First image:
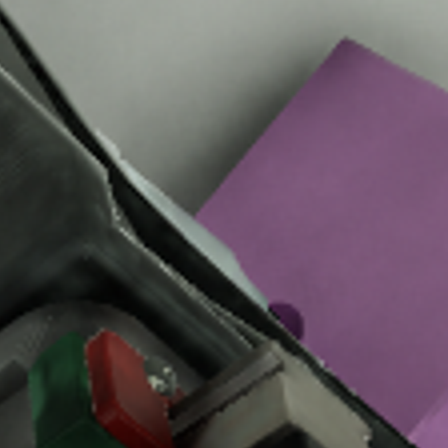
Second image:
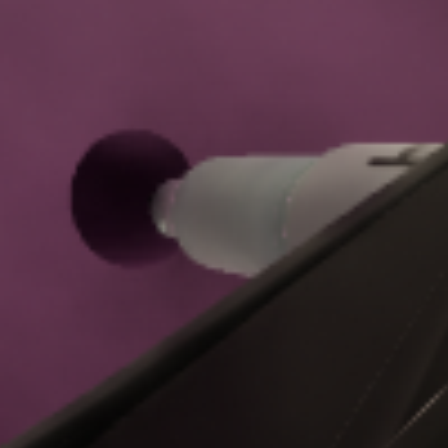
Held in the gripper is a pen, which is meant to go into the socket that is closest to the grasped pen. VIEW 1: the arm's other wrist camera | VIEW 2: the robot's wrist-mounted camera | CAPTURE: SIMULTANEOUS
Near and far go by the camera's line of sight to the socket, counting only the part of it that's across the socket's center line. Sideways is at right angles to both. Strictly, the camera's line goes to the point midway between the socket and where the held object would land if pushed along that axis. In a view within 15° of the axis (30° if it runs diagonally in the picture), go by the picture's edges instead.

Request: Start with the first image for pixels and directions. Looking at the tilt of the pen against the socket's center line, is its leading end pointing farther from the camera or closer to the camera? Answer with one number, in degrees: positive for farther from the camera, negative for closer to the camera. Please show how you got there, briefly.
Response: If it were straight, the pen would be seen about 50° from end-on
It's seen about 46° from end-on
Its back end leans 50 - 46 = 4° closer to the camera, so its leading end points farther from the camera
Answer: 4
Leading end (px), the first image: [273, 327]
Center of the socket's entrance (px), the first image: [264, 343]
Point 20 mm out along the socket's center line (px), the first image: [152, 248]
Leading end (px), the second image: [160, 206]
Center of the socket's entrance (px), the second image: [134, 198]
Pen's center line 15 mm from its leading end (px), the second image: [238, 214]
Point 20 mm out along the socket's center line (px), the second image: [256, 190]
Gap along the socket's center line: 0.5 mm
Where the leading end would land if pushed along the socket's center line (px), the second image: [157, 206]
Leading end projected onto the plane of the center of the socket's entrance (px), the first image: [275, 329]
